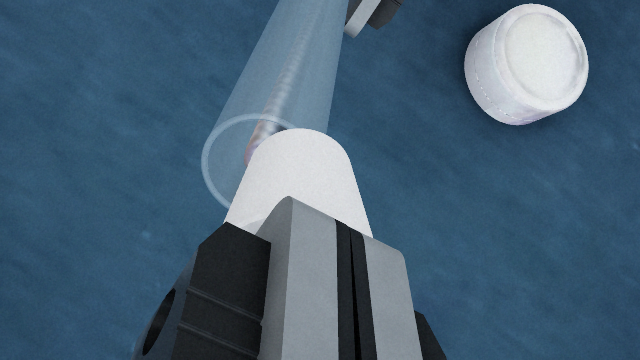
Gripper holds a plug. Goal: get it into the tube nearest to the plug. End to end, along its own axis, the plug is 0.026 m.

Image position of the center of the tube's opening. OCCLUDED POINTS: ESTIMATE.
(259, 170)
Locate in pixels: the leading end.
(300, 171)
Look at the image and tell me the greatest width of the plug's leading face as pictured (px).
104 px
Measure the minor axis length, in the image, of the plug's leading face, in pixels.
88 px
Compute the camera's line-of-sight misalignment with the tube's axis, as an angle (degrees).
29°
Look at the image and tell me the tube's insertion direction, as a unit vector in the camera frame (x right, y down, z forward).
[0.07, -0.47, 0.88]
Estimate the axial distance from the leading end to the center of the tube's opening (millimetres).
17.0 mm
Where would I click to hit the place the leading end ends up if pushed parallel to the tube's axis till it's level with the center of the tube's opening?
(309, 125)
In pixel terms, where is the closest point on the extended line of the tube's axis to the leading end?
(243, 220)
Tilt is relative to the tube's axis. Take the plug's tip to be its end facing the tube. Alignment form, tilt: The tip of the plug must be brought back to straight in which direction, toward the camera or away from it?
The tip must be brought back 2° away from the camera.
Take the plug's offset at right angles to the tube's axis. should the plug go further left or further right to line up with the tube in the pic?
further left
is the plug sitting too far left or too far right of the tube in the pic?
too far right
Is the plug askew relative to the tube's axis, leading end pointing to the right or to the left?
Left
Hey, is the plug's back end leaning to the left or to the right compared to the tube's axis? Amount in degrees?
Right, 4°
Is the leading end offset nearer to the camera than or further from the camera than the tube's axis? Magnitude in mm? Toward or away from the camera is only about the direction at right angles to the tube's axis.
Nearer, 10.8 mm
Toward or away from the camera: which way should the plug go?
Away from the camera
